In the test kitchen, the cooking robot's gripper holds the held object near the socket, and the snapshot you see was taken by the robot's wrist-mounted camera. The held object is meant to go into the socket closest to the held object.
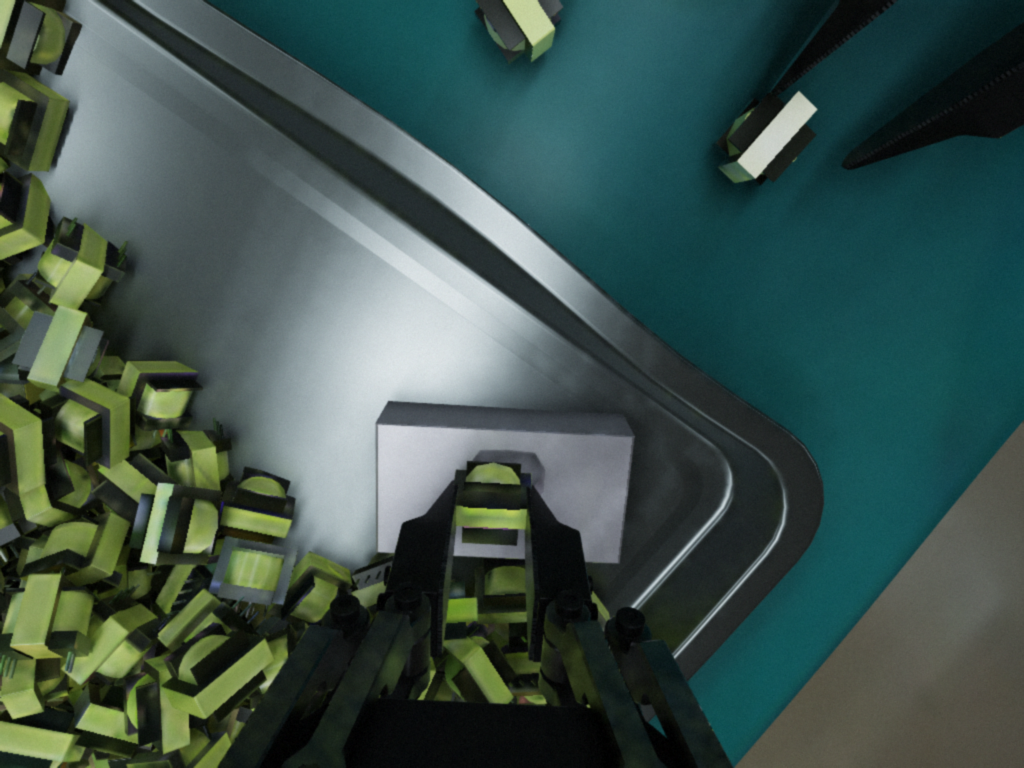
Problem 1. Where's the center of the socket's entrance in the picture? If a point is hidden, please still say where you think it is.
(505, 479)
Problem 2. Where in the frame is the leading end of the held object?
(493, 481)
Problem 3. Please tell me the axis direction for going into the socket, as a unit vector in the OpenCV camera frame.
[-0.01, -0.28, 0.96]
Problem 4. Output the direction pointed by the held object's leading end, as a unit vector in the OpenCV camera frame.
[0.01, -0.45, 0.89]
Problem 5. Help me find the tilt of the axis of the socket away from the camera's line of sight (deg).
25 degrees
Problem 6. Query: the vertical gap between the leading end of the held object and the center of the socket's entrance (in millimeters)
3 mm
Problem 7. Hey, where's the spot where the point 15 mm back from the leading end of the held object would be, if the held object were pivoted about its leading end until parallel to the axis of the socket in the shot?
(492, 502)
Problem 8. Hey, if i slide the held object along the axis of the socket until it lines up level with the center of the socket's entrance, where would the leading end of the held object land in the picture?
(493, 477)
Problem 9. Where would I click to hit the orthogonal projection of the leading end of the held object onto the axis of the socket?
(505, 482)
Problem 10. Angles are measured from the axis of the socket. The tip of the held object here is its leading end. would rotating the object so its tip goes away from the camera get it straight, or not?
yes
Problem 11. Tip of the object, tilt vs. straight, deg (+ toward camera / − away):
10°
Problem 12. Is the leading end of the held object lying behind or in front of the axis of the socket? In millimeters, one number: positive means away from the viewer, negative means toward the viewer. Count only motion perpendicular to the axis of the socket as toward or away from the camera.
-1
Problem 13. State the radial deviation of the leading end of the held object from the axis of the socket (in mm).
4 mm
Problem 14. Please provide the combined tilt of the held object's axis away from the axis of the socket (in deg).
10 degrees
